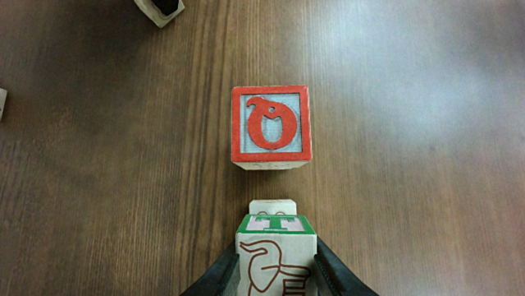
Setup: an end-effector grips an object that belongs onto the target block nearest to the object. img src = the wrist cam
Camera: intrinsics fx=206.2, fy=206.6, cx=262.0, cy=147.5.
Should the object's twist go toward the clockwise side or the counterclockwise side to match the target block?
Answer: counterclockwise
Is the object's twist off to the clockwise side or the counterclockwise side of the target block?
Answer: clockwise
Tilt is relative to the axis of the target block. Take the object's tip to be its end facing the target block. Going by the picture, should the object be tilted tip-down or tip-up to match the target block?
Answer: tip-down
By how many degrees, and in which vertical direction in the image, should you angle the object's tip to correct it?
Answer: 5° down
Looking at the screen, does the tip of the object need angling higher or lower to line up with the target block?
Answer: Lower
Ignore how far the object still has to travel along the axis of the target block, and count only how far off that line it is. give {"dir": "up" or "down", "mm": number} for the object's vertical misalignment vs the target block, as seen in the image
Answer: {"dir": "down", "mm": 2.8}
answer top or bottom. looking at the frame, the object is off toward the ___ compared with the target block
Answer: bottom
